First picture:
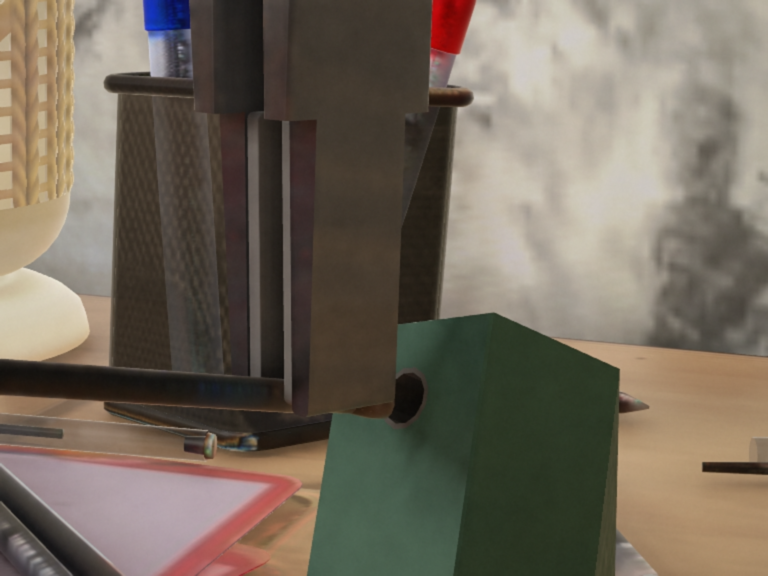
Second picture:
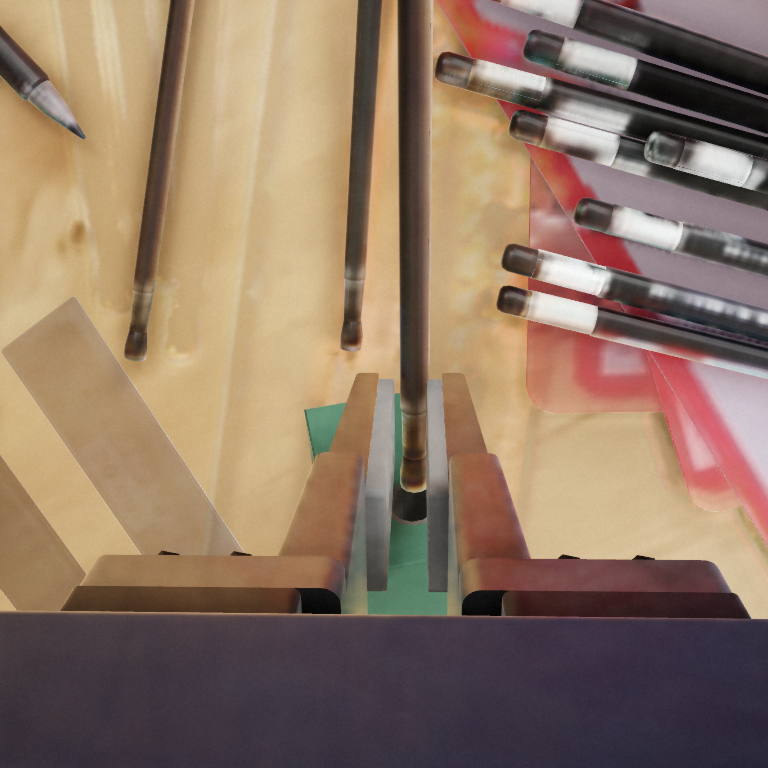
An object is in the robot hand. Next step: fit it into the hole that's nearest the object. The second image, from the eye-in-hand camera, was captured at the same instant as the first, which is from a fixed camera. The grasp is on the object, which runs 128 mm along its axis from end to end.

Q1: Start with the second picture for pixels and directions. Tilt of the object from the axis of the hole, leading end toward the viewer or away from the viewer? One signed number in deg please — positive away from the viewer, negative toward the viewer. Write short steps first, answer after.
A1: Leading end at (414, 483)
50 mm back along its center line: (415, 262)
If it were straight, that would be at (410, 296)
The difference has a component of 40.0 px away from the viewer
At about 3.54 px/mm, that's 40.0 / 3.54 = 11.3 mm
Its tail end leans asin(11.3 / 50) = 13° that way, so its leading end points toward the viewer
Answer: -13
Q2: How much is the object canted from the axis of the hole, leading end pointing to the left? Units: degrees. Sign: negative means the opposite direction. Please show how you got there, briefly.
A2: Leading end at (414, 483)
50 mm back along its center line: (415, 262)
If it were straight, that would be at (410, 296)
The difference has a component of 6.1 px to the right
At about 5.72 px/mm, that's 6.1 / 5.72 = 1.1 mm
Its tail end leans asin(1.1 / 50) = 1° that way, so its leading end points to the left
Answer: +1
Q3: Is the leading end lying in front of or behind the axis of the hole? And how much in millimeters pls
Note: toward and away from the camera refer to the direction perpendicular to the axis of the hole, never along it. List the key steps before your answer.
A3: The second picture: leading end at (414, 483), hole at (412, 503)
The first picture: leading end at (383, 402), hole at (404, 398)
Let g be the gap along the axis, d the offset away from the second picture's camera, and s the offset to the right in the second picture
s ≈ 0.5 mm
In the second picture it looks 4.0 mm out along the axis: 0.62 g + 0.79 d = 4.0
In the first picture it looks 3.1 mm out along the axis: 0.74 g - 0.08 d + 0.67 s = 3.1
Solving: g = 3.9 mm, d = 2.0 mm
Answer: 2.0 mm behind
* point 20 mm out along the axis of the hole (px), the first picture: (324, 366)
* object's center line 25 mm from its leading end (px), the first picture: (271, 394)
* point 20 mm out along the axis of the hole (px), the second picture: (410, 439)
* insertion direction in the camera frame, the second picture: [0.04, 0.71, 0.70]
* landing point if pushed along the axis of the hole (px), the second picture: (414, 495)
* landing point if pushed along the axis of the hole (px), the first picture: (399, 408)
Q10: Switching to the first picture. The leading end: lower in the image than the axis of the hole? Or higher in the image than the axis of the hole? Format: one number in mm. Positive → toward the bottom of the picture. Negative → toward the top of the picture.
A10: +2.0
